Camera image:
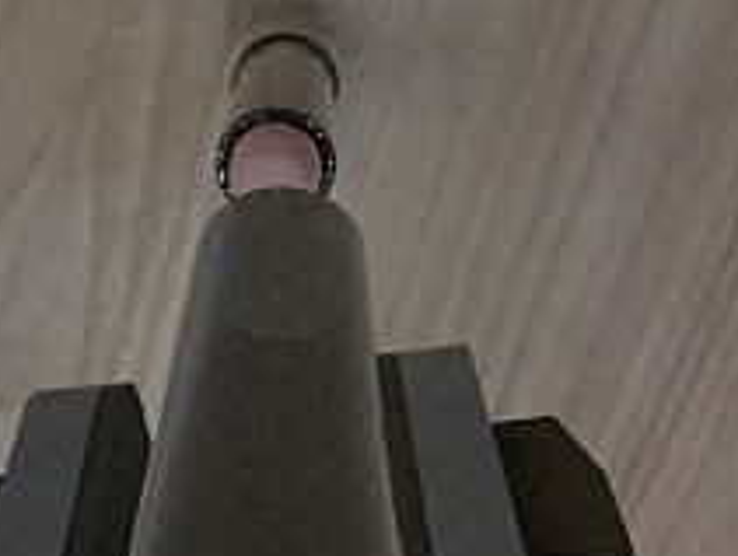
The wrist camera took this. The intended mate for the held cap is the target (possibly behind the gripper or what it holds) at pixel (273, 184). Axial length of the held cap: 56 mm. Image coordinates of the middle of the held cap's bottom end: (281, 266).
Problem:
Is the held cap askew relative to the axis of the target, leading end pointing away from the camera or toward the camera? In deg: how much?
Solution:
toward, 4°
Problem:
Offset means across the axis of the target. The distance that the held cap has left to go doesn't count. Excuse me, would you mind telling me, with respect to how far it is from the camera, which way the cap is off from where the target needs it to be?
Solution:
Too far from the camera
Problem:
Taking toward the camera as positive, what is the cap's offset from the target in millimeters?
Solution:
-1.7 mm
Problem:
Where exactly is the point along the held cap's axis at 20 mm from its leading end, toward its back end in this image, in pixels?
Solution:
(275, 380)
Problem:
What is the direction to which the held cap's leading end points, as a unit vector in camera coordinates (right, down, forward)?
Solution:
[0.00, -0.32, 0.95]
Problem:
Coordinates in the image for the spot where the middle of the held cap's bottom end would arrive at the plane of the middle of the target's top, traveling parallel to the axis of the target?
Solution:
(286, 199)
